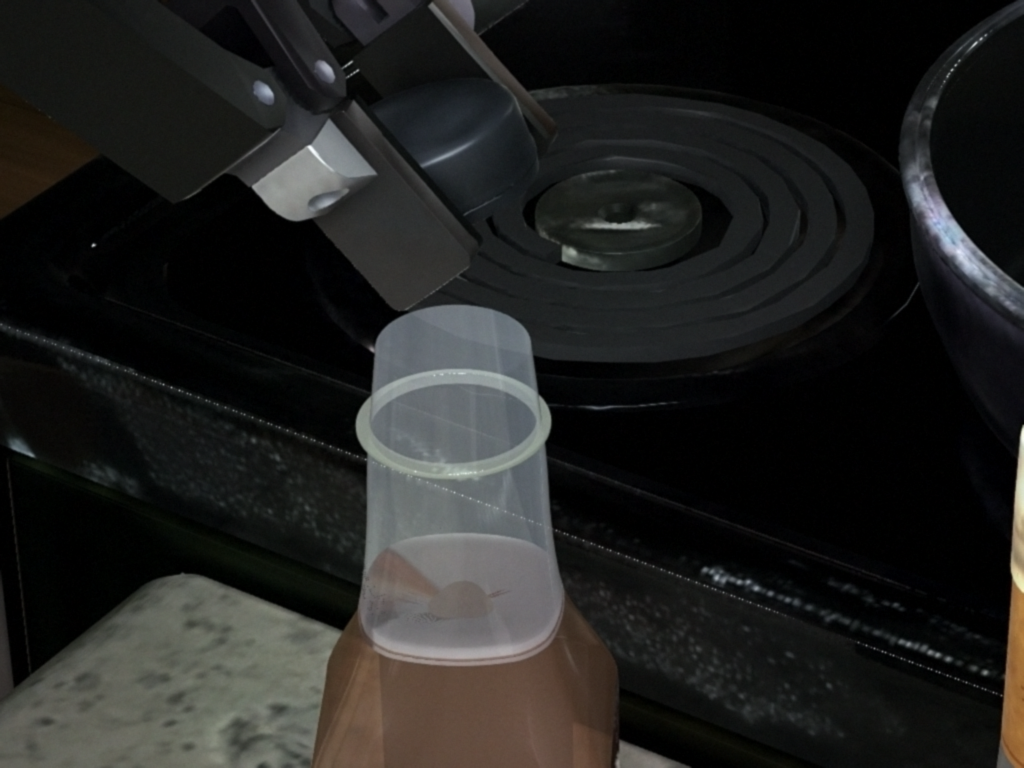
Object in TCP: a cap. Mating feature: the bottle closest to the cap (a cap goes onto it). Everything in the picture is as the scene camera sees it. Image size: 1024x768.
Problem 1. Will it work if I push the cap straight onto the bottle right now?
No. Swing the cap's back end 16° right and 7° toward the camera, pivoting on its bottom. Shift the cap 3 mm away from the camera. Then guide it straight on.
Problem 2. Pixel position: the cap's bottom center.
(441, 195)
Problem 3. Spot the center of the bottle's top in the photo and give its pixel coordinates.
(453, 343)
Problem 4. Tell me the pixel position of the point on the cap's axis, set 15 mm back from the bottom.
(417, 126)
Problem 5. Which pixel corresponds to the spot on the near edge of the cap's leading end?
(439, 238)
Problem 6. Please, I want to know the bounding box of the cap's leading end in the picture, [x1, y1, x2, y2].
[343, 145, 540, 247]
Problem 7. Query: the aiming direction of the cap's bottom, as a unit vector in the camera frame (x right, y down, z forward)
[0.30, 0.85, 0.43]
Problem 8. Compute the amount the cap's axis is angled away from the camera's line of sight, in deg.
68°
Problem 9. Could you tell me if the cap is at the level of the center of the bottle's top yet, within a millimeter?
No
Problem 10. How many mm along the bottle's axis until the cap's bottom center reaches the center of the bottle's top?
35 mm
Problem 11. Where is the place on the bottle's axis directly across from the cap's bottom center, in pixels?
(447, 188)
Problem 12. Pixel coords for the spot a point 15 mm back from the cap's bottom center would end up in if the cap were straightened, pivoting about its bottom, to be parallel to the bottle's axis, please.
(438, 126)
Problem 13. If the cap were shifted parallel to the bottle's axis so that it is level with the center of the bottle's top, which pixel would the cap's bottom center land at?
(446, 350)
